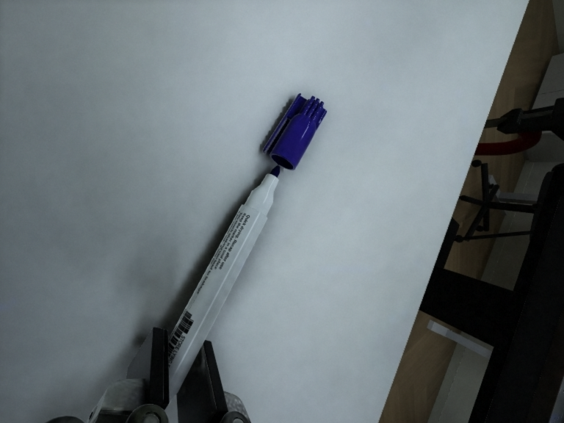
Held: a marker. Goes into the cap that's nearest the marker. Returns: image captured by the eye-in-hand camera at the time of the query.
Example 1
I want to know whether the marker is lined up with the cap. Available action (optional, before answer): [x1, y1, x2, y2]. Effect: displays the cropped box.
[230, 130, 330, 230]
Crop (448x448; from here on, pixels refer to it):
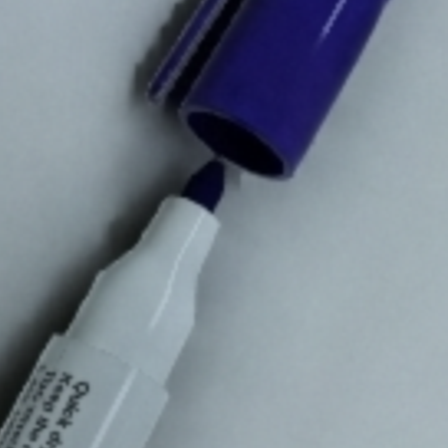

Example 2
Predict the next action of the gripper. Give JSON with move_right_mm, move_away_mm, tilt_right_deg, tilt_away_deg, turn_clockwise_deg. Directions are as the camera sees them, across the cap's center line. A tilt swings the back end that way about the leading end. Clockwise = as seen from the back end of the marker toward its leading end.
{"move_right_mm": 0.6, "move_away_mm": -2.2, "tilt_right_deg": -2, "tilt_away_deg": 5, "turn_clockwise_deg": 0}
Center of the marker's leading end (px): (220, 160)
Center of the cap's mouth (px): (235, 144)
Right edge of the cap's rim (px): (283, 173)
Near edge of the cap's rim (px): (245, 128)
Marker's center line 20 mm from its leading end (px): (144, 303)
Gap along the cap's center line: 2.0 mm
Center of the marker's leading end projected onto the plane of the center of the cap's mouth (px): (228, 146)
